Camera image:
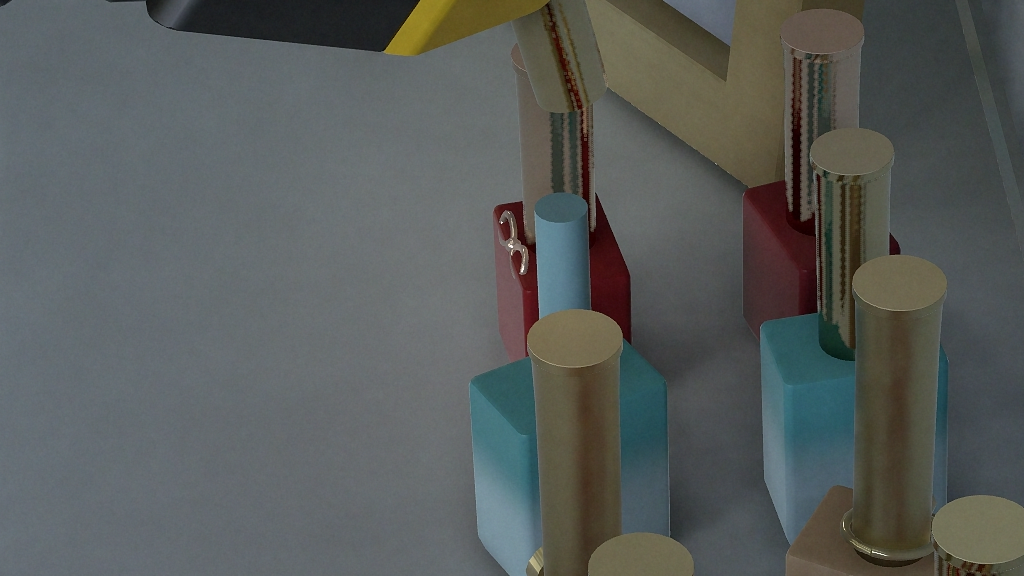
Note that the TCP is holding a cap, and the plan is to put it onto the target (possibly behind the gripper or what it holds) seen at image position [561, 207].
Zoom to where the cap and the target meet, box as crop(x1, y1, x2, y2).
crop(390, 0, 790, 400)
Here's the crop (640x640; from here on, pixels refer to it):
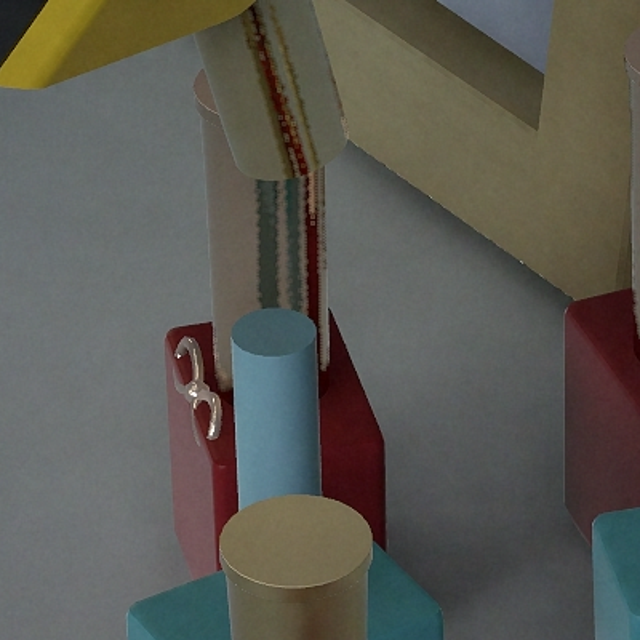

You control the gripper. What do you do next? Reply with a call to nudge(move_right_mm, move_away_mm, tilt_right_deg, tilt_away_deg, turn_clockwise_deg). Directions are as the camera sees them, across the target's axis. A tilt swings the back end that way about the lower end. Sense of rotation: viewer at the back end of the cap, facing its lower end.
nudge(-2.7, 4.8, 13, 1, 0)

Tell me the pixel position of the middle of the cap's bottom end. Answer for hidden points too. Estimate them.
(291, 144)

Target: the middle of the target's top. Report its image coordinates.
(273, 332)

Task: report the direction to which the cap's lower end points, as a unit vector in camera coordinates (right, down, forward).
[0.26, 0.77, 0.59]

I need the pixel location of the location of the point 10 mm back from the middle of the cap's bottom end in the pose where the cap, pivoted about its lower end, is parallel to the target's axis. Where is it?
(288, 63)

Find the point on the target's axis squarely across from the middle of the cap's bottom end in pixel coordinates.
(265, 121)

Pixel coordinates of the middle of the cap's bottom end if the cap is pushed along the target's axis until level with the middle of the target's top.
(299, 356)

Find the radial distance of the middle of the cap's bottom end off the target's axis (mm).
5.5
